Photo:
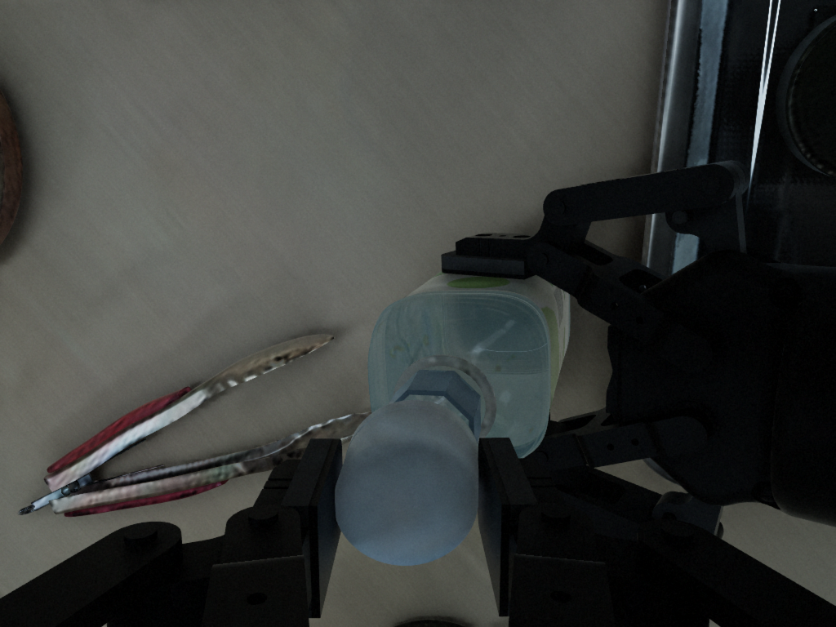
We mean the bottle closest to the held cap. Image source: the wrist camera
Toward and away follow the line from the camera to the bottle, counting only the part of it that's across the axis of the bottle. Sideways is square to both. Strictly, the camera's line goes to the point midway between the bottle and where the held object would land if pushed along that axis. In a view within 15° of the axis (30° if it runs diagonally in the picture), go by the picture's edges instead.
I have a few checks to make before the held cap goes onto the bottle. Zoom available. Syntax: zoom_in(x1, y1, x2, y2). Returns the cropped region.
zoom_in(290, 280, 540, 530)
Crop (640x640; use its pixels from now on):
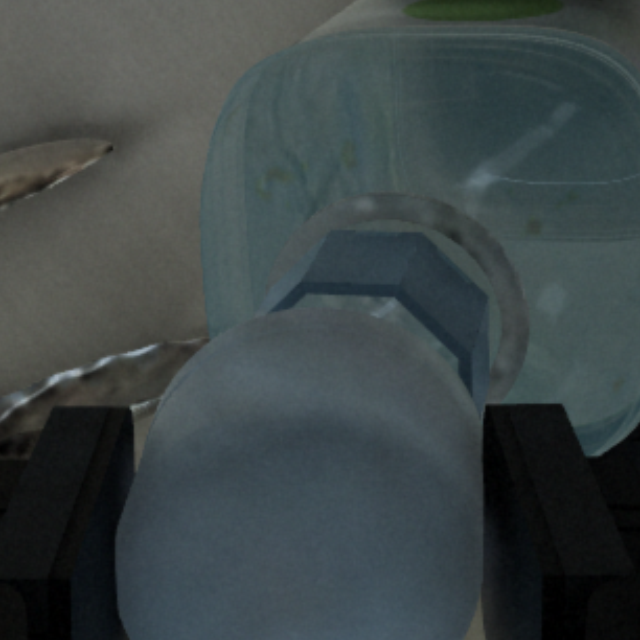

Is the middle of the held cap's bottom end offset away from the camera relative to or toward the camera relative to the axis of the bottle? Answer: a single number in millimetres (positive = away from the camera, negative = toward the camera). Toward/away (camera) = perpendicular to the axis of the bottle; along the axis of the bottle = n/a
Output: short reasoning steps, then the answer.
Leading end at [316, 459], bottle at [354, 394]
Gap along the axis ≈ 21.8 mm
Pushed straight on, it lands at [356, 366]
Its miss has a component of 26.5 px toward the camera
Scale that way ≈ 8.43 px/mm
Offset = 26.5 / 8.43 = 3.1 mm
So: -3.1

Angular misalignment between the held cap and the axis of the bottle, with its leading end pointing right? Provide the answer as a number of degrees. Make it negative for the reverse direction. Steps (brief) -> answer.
Leading end at [316, 459]
20 mm back along its center line: [317, 580]
If it were straight, that would be at [268, 569]
The difference has a component of 49.5 px right
At about 11.99 px/mm, that's 49.5 / 11.99 = 4.1 mm
Its rear end leans asin(4.1 / 20) = 12° that way, so its leading end points left
So: -12

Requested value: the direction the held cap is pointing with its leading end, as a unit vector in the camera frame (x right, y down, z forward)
[-0.01, -0.30, 0.96]

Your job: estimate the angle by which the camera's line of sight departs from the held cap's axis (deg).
30°
